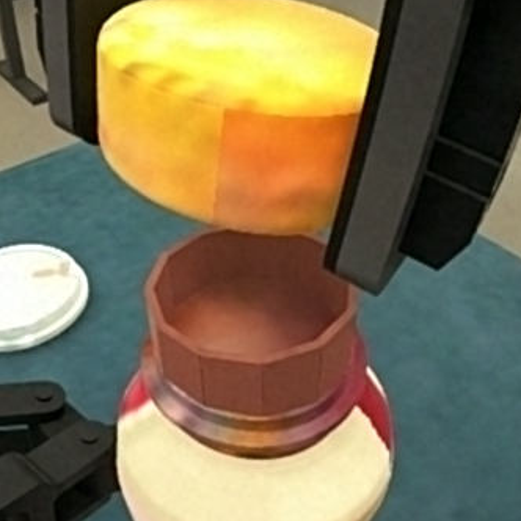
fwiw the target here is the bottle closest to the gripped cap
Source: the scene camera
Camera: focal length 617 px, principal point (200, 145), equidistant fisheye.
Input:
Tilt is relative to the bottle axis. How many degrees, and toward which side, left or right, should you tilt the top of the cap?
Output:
8.6 degrees, left

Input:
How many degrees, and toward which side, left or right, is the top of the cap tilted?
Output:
8.6 degrees, right

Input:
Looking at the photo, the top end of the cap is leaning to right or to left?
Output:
right

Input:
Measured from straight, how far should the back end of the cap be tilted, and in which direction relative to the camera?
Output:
3.8°, away from the camera

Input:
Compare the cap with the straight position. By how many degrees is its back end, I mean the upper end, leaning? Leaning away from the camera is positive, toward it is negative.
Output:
-3.8°

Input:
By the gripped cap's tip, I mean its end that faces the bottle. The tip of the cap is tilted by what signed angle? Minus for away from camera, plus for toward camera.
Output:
-3.8°
